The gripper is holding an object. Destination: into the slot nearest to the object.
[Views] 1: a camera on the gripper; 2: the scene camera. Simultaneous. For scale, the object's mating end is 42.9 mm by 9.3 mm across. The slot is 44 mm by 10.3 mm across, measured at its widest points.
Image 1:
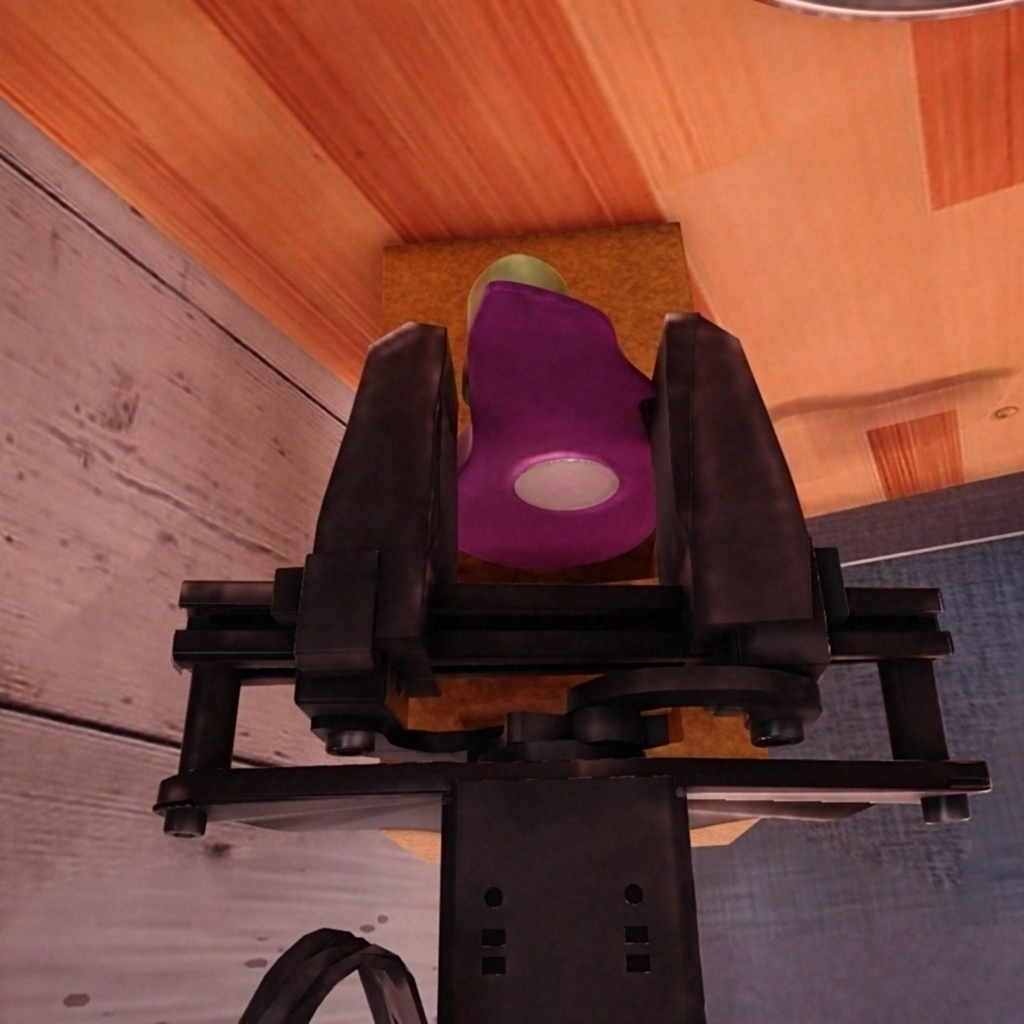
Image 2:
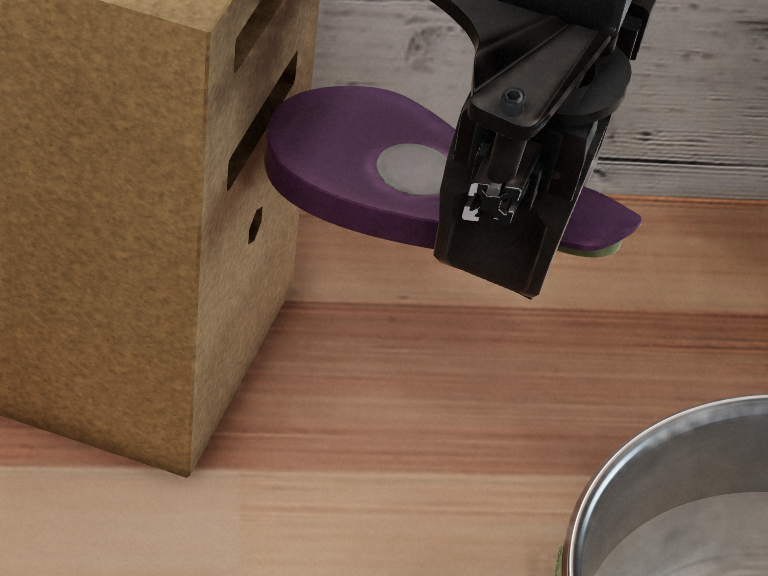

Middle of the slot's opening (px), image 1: [554, 563]
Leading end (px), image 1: [550, 550]
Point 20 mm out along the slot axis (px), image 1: [552, 523]
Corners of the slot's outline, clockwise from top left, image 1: [449, 548], [657, 532], [663, 578], [450, 594]
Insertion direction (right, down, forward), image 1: [0.06, 0.43, 0.90]
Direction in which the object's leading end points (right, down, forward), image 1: [0.08, 0.44, 0.89]
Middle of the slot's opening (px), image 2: [263, 119]
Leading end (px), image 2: [270, 126]
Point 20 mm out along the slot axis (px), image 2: [344, 143]
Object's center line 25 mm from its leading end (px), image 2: [372, 158]
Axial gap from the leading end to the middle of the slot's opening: 2 mm
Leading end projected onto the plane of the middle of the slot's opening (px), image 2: [263, 124]
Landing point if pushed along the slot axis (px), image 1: [550, 553]
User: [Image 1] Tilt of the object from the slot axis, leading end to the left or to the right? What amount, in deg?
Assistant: 1° right
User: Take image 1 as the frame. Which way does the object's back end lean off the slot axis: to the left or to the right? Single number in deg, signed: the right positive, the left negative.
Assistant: -1
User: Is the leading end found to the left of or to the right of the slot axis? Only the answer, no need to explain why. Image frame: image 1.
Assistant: Left
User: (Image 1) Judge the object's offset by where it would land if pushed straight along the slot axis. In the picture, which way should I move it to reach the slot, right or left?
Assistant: right
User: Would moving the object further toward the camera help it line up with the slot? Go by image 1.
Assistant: Yes
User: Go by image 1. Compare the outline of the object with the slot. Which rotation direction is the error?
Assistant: Clockwise
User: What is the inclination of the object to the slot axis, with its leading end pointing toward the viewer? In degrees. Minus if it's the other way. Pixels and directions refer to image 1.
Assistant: 1
